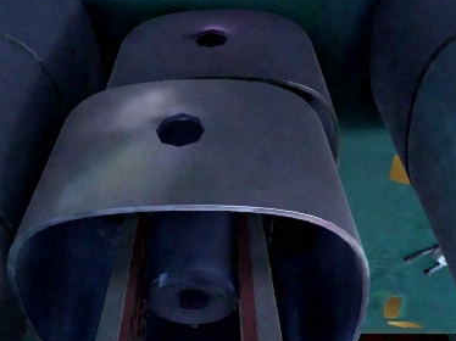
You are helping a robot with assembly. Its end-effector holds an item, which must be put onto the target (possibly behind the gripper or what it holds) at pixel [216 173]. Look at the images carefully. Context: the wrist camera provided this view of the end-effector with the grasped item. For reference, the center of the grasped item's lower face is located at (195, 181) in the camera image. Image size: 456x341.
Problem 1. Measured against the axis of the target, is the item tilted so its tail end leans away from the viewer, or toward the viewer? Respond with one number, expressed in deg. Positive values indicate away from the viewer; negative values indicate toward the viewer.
-2
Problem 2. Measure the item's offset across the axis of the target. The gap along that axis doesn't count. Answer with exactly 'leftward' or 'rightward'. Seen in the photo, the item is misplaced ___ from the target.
leftward
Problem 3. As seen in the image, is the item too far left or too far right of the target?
Too far left
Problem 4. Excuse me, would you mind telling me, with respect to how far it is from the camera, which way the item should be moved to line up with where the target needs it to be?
Farther from the camera
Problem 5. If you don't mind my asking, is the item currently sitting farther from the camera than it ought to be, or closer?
closer
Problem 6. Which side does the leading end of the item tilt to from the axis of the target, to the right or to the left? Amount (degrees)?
1° left
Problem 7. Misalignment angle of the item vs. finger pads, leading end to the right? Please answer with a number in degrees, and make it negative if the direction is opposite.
0
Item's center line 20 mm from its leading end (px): (193, 236)
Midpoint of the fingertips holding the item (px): (194, 226)
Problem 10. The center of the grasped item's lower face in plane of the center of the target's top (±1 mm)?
No
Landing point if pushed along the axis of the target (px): (196, 161)
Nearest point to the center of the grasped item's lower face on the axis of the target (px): (216, 193)
